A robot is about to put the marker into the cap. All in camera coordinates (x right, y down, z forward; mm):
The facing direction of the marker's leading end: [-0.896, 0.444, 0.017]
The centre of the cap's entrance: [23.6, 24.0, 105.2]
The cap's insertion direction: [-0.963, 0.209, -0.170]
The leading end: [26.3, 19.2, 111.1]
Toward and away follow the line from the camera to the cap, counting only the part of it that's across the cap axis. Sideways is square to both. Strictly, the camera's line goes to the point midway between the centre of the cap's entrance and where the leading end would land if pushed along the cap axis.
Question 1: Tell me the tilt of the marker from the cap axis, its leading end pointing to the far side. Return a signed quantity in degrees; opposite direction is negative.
13.9
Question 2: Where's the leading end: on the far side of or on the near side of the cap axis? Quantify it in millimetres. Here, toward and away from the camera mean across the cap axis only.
far side, 4 mm
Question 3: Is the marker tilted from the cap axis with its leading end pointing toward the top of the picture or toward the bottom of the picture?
down
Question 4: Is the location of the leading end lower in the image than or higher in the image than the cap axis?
higher
